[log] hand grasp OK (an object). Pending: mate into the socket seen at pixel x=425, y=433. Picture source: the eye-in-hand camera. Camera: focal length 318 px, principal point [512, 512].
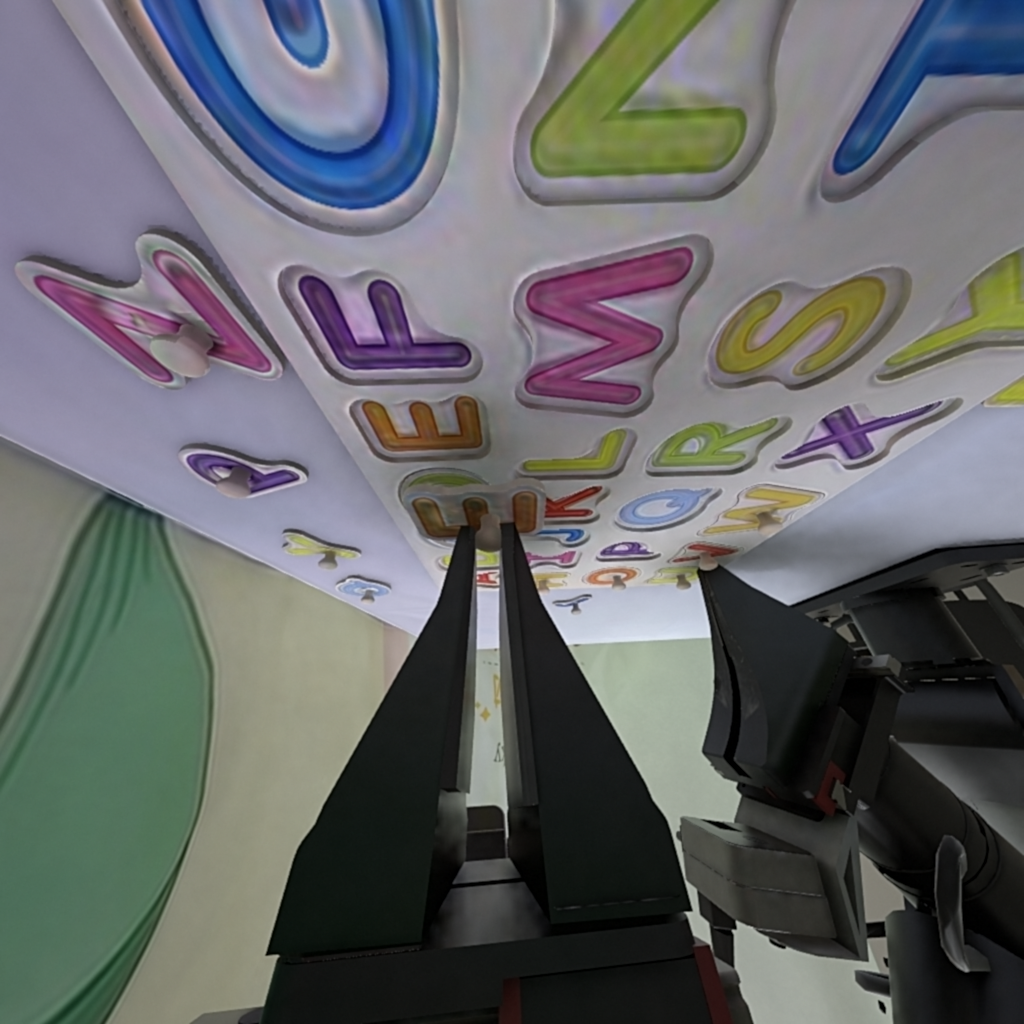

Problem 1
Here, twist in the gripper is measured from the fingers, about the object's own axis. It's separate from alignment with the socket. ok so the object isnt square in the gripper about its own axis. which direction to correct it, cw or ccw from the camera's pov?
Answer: cw
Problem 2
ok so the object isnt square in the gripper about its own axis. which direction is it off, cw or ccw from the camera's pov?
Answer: ccw
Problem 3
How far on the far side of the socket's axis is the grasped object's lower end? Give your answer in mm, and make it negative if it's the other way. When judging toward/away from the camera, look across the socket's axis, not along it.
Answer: +4.5
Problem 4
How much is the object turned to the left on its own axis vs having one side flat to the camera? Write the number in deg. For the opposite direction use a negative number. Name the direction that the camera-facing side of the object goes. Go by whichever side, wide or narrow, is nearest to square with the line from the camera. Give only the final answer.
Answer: +8.3
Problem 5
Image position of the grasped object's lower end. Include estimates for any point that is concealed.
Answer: [478, 508]
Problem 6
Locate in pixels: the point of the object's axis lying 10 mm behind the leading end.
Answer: [477, 534]
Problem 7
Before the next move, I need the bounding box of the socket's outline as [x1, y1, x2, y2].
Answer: [350, 394, 491, 462]
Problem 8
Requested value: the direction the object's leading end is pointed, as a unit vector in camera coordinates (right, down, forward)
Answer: [-0.04, -0.83, 0.55]
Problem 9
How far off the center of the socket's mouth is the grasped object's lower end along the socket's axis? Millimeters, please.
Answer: 27.2 mm
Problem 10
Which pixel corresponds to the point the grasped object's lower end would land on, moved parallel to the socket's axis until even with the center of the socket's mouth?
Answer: [479, 448]
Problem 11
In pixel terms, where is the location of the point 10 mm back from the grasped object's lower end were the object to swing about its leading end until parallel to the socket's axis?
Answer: [477, 535]
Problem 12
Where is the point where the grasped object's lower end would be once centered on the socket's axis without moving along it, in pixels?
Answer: [416, 496]
